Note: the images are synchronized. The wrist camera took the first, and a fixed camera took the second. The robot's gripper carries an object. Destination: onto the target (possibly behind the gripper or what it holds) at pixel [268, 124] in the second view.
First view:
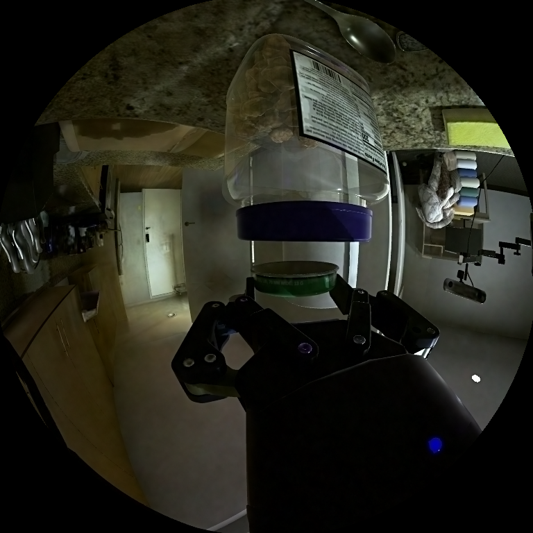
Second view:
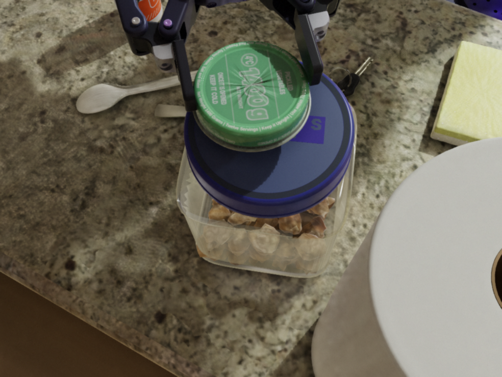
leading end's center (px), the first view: (294, 266)
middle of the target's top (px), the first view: (304, 238)
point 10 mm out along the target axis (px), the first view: (304, 250)
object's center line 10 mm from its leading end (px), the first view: (294, 277)
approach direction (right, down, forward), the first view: [-0.02, -0.98, -0.18]
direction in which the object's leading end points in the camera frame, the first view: [-0.04, -0.99, -0.15]
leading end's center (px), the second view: (251, 100)
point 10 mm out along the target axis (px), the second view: (268, 116)
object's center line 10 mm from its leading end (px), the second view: (251, 91)
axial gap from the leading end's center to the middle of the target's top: 22.9 mm
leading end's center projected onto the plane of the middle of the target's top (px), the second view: (252, 119)
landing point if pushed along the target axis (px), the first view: (294, 238)
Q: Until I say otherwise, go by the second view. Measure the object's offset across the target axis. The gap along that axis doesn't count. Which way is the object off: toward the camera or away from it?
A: Away from the camera, 3.9 mm.
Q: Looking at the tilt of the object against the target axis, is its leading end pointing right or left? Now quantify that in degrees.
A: 1 degree left
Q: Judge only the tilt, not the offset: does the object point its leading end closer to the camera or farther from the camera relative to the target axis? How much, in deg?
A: 2 degrees closer
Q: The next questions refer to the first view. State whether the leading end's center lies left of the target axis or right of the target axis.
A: left
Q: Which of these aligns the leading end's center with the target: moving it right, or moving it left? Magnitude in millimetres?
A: 8.1 mm right
